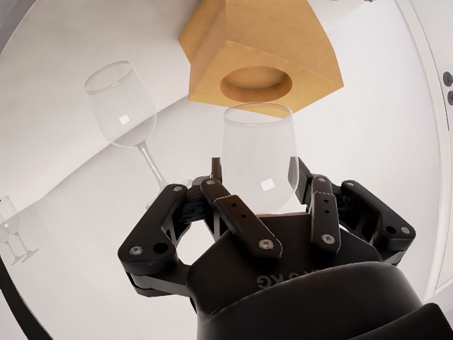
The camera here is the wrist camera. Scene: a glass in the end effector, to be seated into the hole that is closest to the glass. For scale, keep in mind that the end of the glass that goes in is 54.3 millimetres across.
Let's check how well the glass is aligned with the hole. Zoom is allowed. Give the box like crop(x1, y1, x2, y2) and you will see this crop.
crop(150, 40, 370, 260)
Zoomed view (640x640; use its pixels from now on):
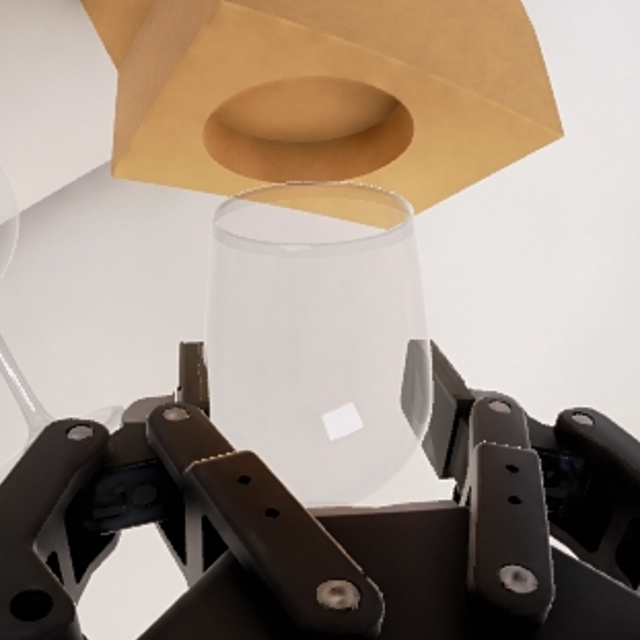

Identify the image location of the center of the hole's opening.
(308, 138)

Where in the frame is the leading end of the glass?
(312, 216)

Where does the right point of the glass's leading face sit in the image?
(412, 214)

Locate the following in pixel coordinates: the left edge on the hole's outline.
(204, 145)

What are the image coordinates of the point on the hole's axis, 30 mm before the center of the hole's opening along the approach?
(315, 243)

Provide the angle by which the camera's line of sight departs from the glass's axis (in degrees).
72

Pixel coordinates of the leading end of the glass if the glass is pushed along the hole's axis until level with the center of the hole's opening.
(308, 149)

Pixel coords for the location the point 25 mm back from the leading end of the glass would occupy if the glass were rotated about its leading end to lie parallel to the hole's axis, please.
(317, 309)

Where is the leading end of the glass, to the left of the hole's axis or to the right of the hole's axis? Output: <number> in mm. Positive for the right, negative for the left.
-0.4

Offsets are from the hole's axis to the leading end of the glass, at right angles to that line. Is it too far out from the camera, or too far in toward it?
Too far out from the camera, 5.8 mm.

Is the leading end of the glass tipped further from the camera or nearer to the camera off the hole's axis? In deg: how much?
6° nearer

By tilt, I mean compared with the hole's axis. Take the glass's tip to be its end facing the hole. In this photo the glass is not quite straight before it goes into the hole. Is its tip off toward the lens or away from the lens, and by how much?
Toward the lens, 6°
